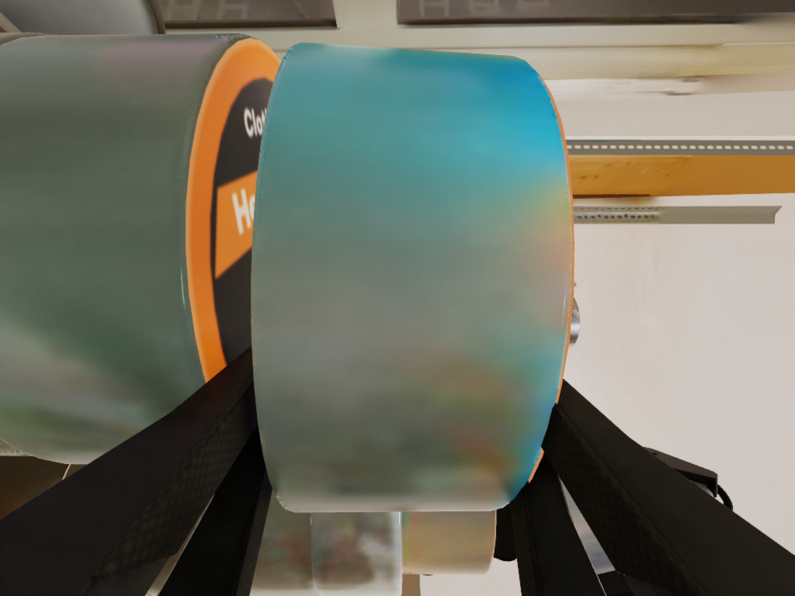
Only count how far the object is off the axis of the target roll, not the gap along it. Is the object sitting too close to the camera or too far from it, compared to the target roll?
Too close
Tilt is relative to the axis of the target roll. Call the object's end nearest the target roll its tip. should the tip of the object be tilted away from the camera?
yes
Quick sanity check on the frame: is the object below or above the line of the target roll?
Below
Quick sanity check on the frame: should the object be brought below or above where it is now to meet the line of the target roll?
Above
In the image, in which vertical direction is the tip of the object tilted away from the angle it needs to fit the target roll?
Up
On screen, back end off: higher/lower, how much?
Lower, 2°
